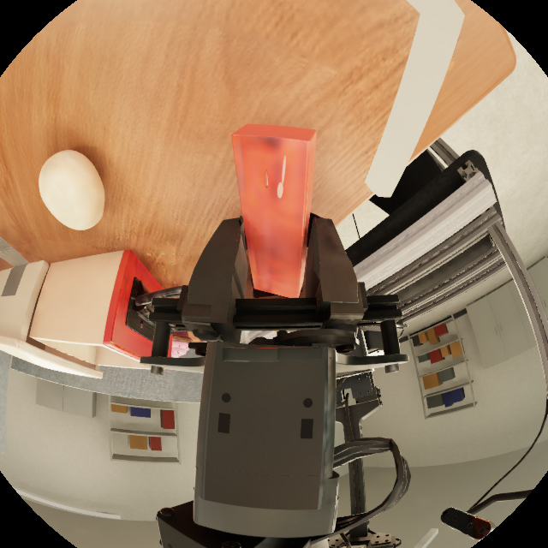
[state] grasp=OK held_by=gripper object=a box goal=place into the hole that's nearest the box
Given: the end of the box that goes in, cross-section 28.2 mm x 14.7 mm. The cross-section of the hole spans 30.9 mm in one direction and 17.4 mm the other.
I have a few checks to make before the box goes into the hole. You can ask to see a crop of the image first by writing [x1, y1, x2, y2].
[140, 100, 360, 320]
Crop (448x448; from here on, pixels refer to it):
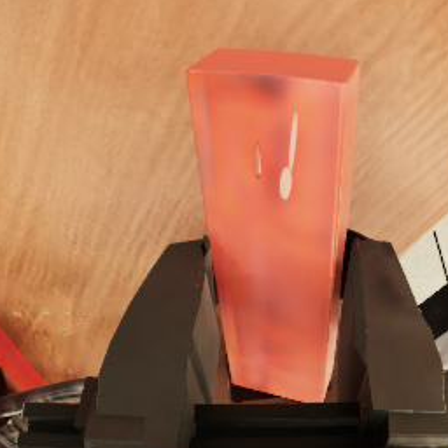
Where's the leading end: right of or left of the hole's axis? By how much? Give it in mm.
Right, 1.6 mm
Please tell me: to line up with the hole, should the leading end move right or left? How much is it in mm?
Left, 1.6 mm
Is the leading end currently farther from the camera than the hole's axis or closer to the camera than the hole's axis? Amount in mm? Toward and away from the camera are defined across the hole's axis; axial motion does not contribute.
Closer, 2.7 mm
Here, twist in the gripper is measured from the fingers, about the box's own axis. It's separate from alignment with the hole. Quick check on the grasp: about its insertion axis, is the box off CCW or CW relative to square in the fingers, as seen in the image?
CW
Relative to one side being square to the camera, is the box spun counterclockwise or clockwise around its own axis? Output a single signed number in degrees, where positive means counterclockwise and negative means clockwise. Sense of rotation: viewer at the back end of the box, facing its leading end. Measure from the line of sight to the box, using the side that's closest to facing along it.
-16
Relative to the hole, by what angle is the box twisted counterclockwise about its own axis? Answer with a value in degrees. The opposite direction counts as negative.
-25
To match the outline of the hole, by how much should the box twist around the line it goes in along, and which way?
Anticlockwise, 25°.
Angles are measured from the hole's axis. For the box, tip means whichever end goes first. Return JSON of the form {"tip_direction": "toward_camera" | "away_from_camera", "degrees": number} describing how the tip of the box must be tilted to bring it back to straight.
{"tip_direction": "away_from_camera", "degrees": 7}
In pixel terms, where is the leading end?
(282, 377)
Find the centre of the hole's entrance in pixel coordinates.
(277, 371)
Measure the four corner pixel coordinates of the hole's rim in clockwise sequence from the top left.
(224, 353), (321, 342), (332, 390), (230, 403)
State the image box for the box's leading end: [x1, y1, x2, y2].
[231, 348, 333, 408]
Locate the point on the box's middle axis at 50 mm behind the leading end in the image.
(284, 248)
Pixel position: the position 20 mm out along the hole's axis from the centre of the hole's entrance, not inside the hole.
(277, 336)
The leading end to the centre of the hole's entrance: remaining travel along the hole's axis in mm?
1.4 mm
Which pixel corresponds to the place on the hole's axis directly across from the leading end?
(277, 369)
